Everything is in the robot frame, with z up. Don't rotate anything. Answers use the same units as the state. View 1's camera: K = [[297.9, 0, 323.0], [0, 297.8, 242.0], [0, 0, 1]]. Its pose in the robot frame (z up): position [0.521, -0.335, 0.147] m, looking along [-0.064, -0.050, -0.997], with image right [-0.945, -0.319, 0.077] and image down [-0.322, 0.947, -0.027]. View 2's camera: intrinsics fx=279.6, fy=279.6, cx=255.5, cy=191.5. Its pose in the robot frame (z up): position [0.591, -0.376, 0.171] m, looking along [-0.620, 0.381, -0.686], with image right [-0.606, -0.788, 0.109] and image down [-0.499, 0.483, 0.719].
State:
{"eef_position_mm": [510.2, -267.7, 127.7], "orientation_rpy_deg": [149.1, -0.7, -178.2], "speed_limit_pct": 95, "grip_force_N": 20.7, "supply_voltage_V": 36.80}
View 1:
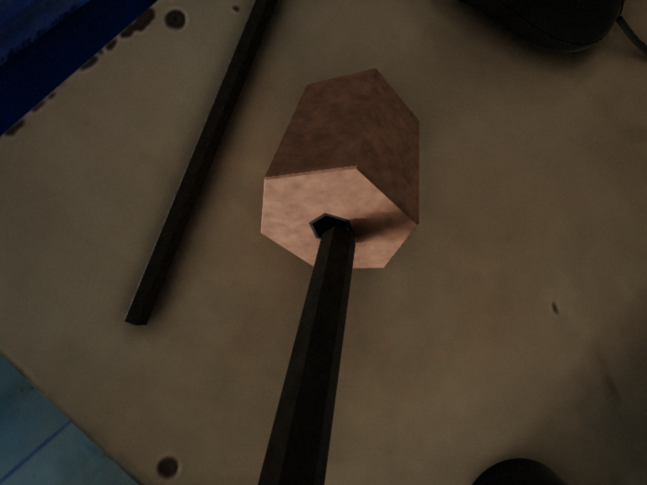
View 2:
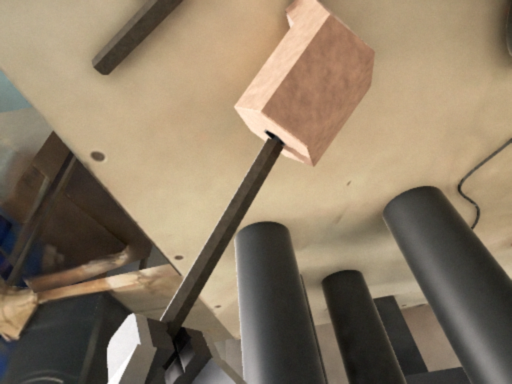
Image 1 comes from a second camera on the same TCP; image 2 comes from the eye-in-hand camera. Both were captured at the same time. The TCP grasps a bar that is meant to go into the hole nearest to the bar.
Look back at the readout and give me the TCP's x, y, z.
[510.2, -267.7, 127.7]
